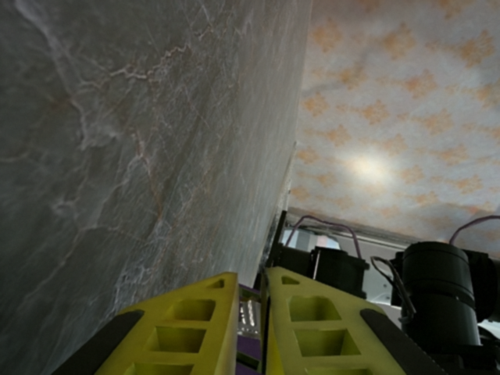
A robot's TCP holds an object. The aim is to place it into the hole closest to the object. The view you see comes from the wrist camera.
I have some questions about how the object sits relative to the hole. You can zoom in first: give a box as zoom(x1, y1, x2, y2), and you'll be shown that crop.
zoom(200, 215, 360, 375)
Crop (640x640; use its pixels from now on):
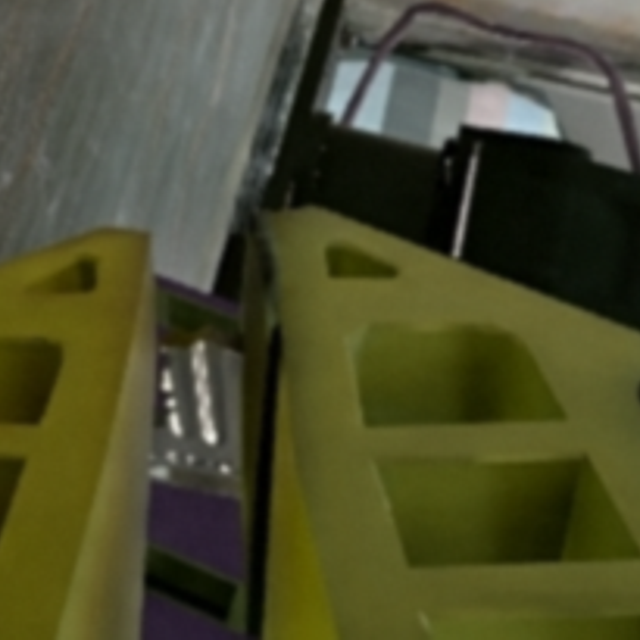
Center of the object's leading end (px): (217, 486)
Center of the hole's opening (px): (147, 565)
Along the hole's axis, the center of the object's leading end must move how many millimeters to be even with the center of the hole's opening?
Hard to tell from nearly end-on: about 52 to 74 mm. A look from the side would help.
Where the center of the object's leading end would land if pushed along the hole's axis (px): (220, 612)
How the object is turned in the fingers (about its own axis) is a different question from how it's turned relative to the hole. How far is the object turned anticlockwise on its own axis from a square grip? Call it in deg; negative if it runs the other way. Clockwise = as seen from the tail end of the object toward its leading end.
-10
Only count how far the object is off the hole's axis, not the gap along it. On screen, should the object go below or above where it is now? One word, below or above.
above
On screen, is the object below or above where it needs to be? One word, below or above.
below
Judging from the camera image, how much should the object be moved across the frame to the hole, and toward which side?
11.6 mm toward the left
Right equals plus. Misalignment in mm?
11.6 mm
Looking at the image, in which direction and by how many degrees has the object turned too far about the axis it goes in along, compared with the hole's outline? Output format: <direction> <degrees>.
counterclockwise 12
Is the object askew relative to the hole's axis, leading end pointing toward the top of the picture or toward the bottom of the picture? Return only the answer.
Up
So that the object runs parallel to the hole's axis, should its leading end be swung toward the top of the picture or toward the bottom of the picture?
Down
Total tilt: 4°
